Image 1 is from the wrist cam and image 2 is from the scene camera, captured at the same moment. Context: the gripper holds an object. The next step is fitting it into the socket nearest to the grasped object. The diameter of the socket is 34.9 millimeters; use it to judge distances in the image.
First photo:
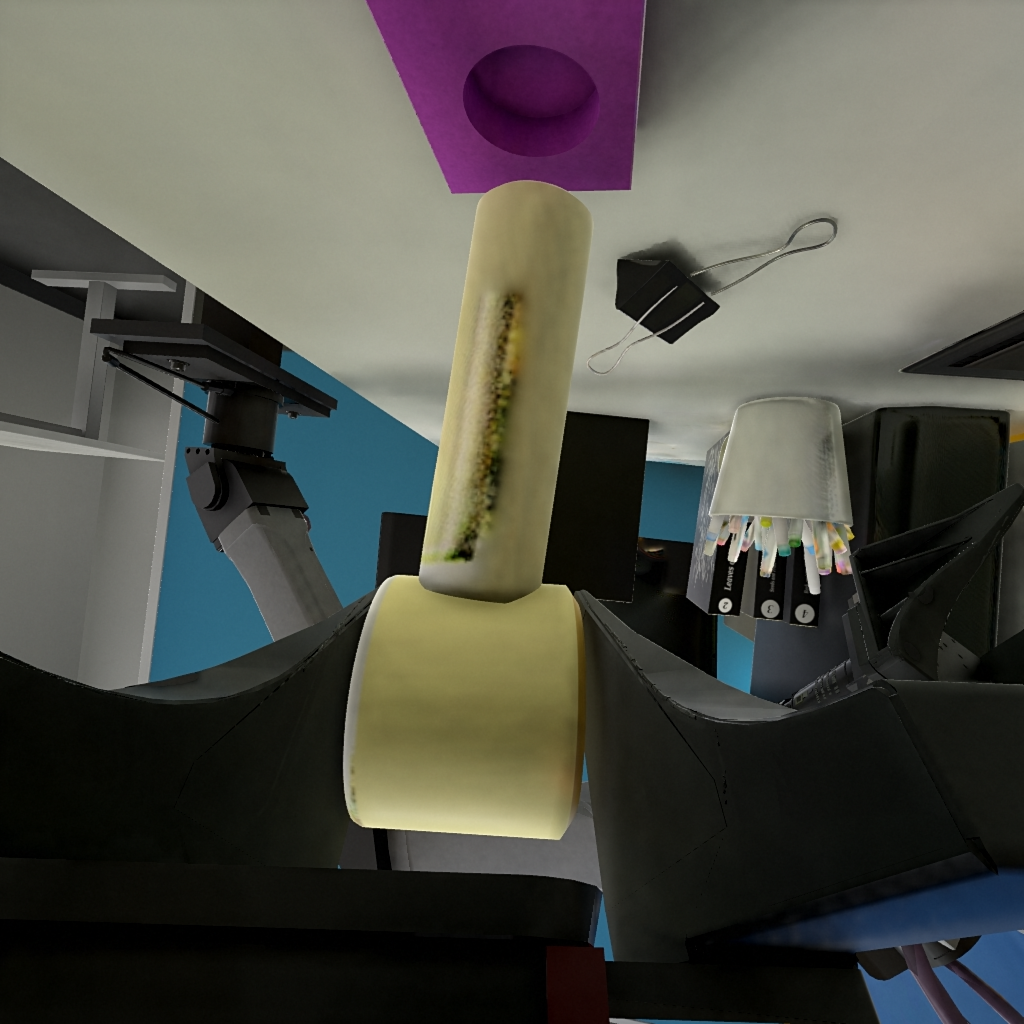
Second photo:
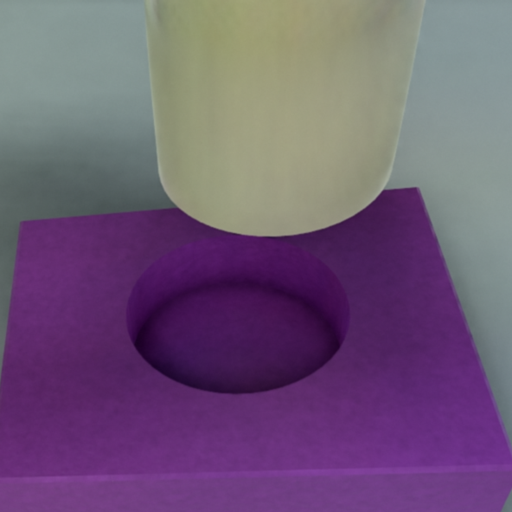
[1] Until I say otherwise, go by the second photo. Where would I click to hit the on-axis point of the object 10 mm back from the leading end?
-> [274, 113]

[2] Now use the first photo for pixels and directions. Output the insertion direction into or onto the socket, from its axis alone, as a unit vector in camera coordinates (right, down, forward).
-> [0.10, -0.99, 0.03]

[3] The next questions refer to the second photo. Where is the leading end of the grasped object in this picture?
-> [270, 174]

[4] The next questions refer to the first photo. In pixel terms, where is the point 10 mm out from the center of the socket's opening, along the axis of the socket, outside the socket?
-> [527, 146]

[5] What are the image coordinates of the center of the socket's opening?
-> [530, 108]

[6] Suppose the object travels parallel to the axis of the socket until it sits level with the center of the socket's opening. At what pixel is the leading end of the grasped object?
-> [542, 122]

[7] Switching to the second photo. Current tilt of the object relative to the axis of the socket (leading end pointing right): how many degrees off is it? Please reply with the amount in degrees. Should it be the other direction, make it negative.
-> -0.1

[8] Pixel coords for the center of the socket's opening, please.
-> [234, 308]

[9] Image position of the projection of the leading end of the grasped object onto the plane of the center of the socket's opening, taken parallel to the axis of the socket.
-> [264, 295]

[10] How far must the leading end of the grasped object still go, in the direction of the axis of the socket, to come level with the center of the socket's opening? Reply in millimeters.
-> 24 mm

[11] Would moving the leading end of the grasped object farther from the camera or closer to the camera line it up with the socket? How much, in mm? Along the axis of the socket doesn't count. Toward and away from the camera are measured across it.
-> 3 mm closer

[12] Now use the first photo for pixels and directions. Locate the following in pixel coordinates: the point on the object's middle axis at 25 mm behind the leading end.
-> [523, 306]

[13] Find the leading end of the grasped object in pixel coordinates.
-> [533, 212]

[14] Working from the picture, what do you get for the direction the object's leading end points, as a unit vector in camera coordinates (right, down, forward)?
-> [0.10, -0.99, 0.03]

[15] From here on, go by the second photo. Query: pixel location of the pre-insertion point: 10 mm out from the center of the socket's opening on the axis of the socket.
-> [234, 263]

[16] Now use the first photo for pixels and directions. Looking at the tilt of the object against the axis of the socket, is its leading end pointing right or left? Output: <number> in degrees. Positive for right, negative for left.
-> 0.3

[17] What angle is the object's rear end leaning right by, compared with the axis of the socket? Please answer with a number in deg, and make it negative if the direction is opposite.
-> -0.3
